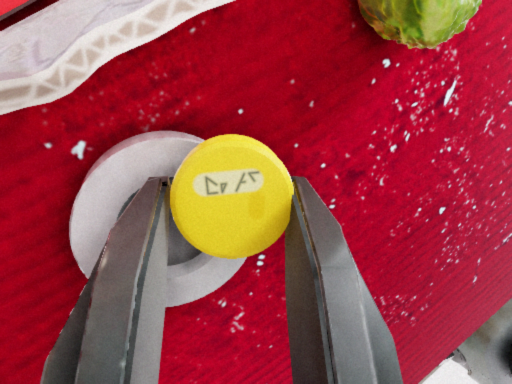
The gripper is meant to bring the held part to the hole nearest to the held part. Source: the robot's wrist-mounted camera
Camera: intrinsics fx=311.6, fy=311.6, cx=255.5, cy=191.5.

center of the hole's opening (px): (174, 229)
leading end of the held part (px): (232, 190)
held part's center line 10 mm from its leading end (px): (233, 201)
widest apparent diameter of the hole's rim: 113 px
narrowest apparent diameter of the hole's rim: 98 px
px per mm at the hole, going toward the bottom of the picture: 3.1
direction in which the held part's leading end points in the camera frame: [-0.10, -0.26, 0.96]
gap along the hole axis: 7.5 mm
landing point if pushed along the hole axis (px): (224, 183)
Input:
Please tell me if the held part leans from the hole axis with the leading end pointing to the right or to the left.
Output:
right
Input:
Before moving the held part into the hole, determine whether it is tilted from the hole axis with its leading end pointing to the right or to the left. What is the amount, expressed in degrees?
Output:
16° right
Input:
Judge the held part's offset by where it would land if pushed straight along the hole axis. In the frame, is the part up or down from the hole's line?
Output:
It's up from the line in the frame.
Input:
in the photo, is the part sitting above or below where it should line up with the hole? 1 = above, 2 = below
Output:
1
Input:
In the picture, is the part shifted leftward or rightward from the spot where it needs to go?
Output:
It's shifted rightward.
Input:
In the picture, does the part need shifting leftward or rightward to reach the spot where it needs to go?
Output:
It needs shifting leftward.
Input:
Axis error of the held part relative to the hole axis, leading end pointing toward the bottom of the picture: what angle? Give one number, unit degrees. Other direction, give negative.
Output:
4
